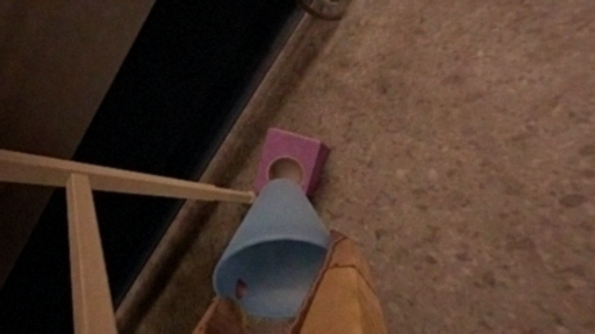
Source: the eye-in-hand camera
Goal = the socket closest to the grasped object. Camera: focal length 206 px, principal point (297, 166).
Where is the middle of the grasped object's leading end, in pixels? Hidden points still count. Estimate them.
(281, 194)
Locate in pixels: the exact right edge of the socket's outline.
(303, 175)
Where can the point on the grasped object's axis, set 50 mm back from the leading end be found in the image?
(281, 232)
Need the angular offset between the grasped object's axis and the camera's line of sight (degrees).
37°
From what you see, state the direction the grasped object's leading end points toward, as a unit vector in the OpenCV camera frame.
[-0.07, -0.48, 0.87]
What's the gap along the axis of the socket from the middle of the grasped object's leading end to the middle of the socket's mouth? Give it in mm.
Hard to tell at this size: about 118 to 154 mm. A closer look would settle it.
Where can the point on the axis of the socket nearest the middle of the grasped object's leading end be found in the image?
(268, 208)
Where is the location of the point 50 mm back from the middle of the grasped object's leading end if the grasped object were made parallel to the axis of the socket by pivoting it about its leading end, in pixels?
(272, 216)
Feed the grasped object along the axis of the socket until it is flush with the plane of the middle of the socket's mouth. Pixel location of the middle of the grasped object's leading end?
(293, 166)
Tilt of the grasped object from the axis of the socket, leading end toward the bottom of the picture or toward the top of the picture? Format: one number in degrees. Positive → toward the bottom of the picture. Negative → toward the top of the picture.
-17
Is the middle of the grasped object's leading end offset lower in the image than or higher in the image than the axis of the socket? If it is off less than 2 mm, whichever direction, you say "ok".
higher
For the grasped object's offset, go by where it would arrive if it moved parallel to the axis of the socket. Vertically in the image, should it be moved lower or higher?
Lower
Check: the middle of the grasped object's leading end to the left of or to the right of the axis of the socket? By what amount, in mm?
right, 14.2 mm
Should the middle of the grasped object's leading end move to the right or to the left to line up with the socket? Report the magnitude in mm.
left, 14.2 mm
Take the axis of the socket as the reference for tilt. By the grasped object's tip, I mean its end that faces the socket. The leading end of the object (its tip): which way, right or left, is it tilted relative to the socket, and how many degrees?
Left, 8°
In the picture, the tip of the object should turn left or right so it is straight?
right
